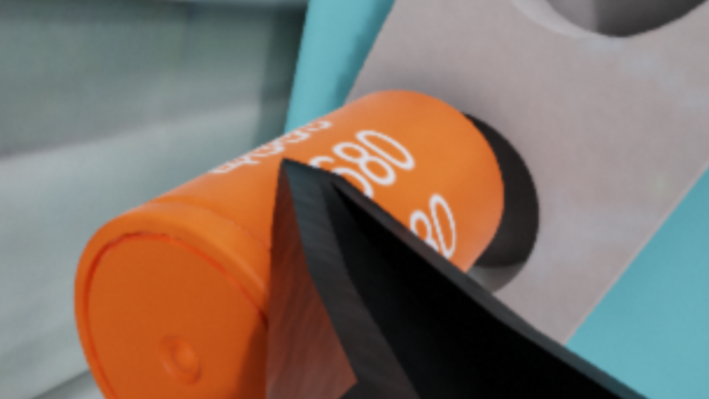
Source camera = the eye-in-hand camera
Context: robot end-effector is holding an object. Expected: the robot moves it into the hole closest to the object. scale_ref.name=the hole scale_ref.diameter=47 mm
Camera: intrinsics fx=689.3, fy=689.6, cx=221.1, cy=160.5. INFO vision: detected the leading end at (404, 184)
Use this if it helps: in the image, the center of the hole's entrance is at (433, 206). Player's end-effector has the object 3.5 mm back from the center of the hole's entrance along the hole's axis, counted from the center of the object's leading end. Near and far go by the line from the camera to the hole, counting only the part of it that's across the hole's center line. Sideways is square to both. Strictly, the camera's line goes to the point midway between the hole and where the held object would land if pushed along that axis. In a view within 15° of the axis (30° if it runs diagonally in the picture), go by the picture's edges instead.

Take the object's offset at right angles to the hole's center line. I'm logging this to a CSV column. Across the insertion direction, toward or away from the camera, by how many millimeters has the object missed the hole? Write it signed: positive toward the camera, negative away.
-2.4

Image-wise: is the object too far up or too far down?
Too far up

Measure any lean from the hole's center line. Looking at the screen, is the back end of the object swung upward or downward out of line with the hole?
downward
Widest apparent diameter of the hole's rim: 203 px
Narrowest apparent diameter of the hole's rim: 183 px
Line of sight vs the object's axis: 29.8°
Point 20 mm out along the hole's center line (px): (397, 225)
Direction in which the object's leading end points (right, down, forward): [0.60, -0.29, 0.75]
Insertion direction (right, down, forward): [0.62, -0.15, 0.77]
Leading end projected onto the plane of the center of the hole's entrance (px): (410, 181)
